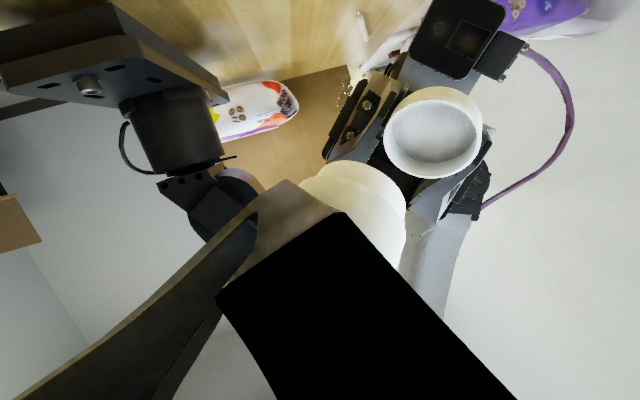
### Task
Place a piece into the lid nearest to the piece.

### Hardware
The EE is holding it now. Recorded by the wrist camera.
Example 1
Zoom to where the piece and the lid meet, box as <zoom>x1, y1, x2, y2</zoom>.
<zoom>290, 50, 540, 300</zoom>
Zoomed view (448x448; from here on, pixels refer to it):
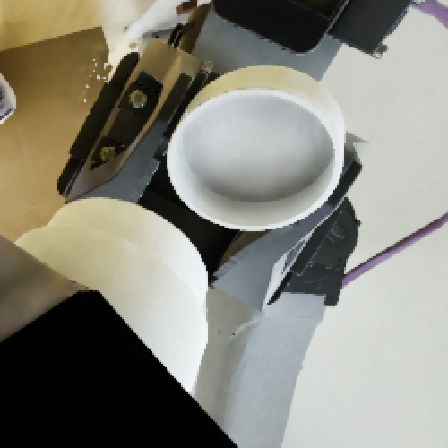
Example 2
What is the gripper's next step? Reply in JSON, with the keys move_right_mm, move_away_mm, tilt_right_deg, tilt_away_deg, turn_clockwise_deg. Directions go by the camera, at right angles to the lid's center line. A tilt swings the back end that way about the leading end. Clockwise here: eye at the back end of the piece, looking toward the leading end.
{"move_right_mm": 14.7, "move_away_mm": -3.1, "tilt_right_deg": 2, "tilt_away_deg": -4, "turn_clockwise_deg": 0}
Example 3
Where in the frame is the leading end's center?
[122, 265]
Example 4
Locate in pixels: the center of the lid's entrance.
[247, 167]
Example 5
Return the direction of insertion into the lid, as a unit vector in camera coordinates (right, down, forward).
[0.42, -0.67, 0.61]
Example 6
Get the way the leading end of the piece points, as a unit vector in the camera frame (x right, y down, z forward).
[0.45, -0.70, 0.55]
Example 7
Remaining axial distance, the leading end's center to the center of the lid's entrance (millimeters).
35 mm
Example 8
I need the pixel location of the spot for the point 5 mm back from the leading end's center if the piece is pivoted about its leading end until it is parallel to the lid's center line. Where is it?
[112, 285]
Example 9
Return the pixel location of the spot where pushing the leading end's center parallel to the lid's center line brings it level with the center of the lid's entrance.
[174, 157]
